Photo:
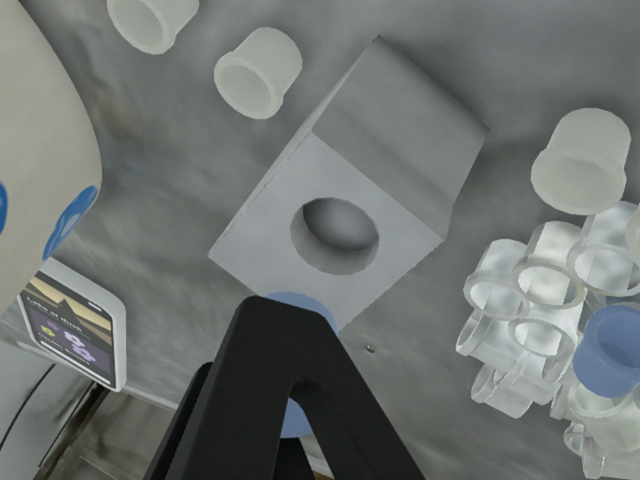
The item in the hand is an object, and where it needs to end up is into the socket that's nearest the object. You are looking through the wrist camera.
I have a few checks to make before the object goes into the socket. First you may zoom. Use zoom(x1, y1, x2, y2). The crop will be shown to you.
zoom(170, 80, 470, 380)
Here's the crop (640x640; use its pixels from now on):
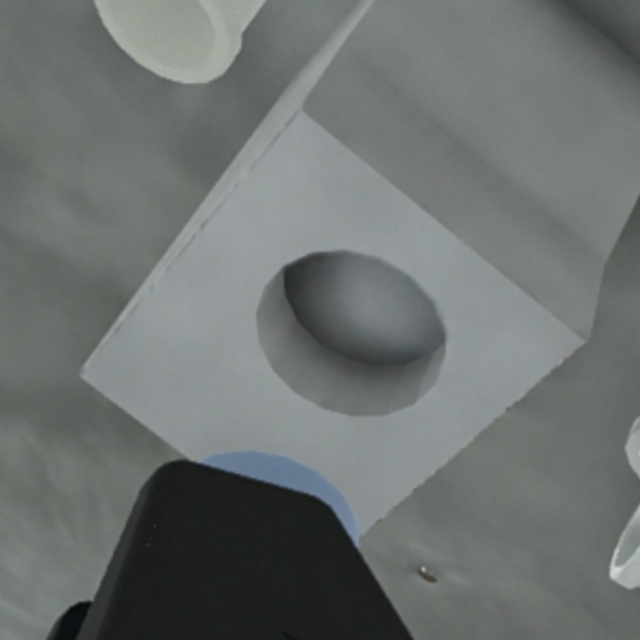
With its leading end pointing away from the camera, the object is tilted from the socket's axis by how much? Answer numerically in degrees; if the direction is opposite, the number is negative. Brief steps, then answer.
Leading end at (261, 524)
10 mm back along its center line: (237, 611)
If it were straight, that would be at (224, 605)
The difference has a component of 0.0 px closer to the camera
At about 8.92 px/mm, that's 0.0 / 8.92 = 0.0 mm
Its back end leans asin(0.0 / 10) = 0° that way
Final answer: 0
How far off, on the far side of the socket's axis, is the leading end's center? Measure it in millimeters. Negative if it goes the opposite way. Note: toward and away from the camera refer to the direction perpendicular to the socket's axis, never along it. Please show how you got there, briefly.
Leading end at (261, 524), socket at (349, 336)
Gap along the axis ≈ 35.4 mm
Pushed straight in, it lands at (359, 309)
Its miss has a component of 28.4 px closer to the camera
Scale that way ≈ 7.88 px/mm
Offset = 28.4 / 7.88 = 3.6 mm
Final answer: -3.6
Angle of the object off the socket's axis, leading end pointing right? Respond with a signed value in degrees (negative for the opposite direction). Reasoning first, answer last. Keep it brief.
Leading end at (261, 524)
10 mm back along its center line: (237, 611)
If it were straight, that would be at (224, 605)
The difference has a component of 14.0 px right
At about 12.82 px/mm, that's 14.0 / 12.82 = 1.1 mm
Its back end leans asin(1.1 / 10) = 6° that way, so its leading end points left
Final answer: -6
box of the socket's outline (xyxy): [255, 250, 446, 416]
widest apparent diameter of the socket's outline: 196 px
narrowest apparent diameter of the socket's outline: 158 px
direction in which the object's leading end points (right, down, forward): [0.15, -0.57, 0.81]
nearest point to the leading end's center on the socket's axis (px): (251, 554)
